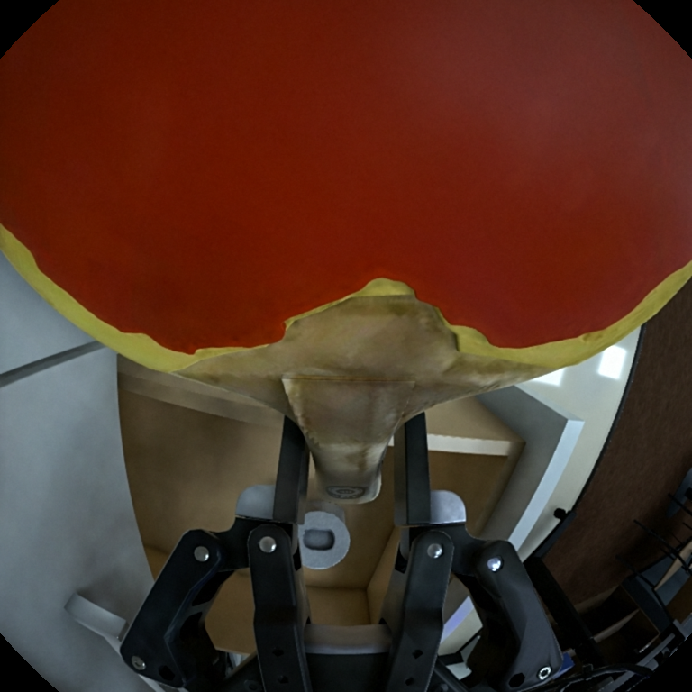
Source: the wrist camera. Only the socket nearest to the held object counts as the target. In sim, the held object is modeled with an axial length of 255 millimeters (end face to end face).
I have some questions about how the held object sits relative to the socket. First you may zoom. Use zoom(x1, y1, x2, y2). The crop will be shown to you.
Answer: zoom(260, 300, 560, 600)
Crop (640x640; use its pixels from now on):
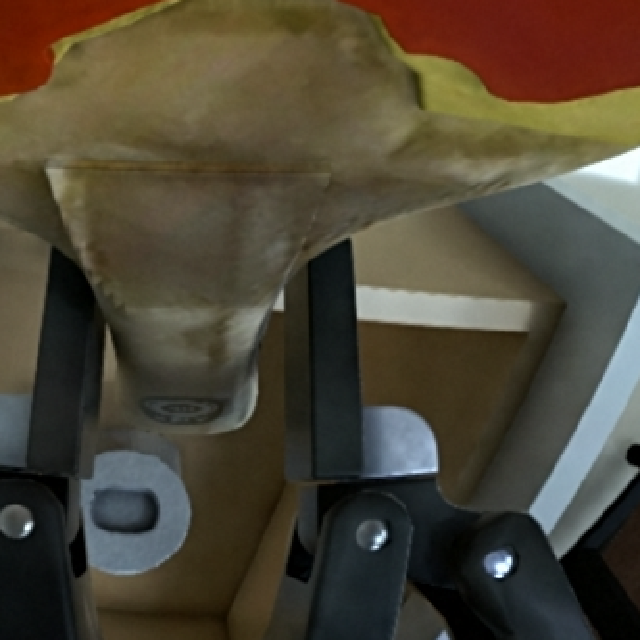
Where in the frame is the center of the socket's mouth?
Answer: [125, 509]
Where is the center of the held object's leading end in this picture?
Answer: [186, 385]
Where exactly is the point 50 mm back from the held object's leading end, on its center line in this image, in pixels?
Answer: [194, 316]
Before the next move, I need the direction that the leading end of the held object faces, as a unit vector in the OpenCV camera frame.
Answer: [-0.02, 0.62, 0.78]
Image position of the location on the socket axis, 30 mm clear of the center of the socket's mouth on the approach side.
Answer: [128, 501]
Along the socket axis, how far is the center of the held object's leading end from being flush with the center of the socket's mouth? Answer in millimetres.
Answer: Hard to tell from nearly end-on: about 185 to 221 mm. A look from the side would help.
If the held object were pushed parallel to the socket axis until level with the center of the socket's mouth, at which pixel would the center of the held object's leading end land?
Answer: [132, 505]
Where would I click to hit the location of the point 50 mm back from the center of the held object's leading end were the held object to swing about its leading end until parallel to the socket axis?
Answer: [225, 291]
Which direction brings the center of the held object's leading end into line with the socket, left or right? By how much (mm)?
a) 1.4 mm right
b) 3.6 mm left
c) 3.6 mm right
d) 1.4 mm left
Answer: b
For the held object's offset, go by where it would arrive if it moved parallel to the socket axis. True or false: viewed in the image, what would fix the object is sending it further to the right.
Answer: False
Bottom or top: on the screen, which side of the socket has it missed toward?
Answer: top
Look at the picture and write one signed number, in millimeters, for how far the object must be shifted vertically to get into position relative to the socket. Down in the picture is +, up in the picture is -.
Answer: +2.4 mm
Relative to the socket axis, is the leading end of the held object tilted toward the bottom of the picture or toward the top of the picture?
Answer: up
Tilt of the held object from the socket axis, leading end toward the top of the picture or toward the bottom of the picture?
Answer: up
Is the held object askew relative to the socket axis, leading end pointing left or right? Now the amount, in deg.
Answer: right, 6 deg
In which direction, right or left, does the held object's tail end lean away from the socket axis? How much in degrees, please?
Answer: left, 6 deg
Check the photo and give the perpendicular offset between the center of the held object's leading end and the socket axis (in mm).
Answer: 4.3 mm
